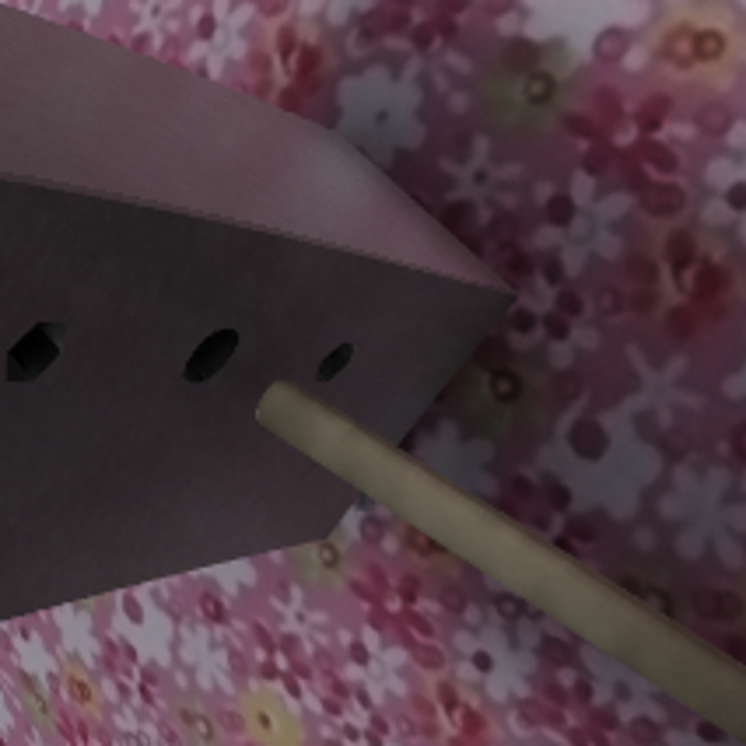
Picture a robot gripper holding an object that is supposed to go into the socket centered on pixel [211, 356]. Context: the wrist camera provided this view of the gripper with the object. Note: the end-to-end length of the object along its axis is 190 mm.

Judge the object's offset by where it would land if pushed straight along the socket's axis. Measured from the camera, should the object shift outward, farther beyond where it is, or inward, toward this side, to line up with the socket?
Inward
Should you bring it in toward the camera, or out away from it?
In toward the camera
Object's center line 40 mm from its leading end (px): (660, 650)
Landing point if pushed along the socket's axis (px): (247, 375)
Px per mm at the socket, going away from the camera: 5.7
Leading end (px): (270, 398)
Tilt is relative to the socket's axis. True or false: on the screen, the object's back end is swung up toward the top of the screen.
True
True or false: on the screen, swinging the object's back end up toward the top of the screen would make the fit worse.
True
